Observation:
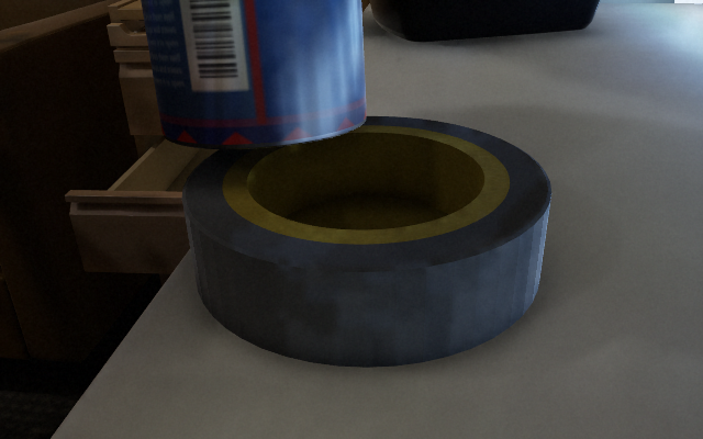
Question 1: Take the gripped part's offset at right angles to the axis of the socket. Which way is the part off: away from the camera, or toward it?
away
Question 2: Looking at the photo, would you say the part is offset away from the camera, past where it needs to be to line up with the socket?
Yes
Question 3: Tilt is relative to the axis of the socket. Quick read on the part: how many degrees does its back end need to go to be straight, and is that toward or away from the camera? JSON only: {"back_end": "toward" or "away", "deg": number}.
{"back_end": "toward", "deg": 8}
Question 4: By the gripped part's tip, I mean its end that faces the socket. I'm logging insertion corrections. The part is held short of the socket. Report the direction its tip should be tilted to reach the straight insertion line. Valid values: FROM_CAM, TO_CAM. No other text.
FROM_CAM
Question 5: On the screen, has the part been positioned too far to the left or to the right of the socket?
It has been positioned too far to the left.
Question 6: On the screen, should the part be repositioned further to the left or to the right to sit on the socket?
It should be repositioned further to the right.
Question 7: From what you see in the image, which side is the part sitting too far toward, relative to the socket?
The left
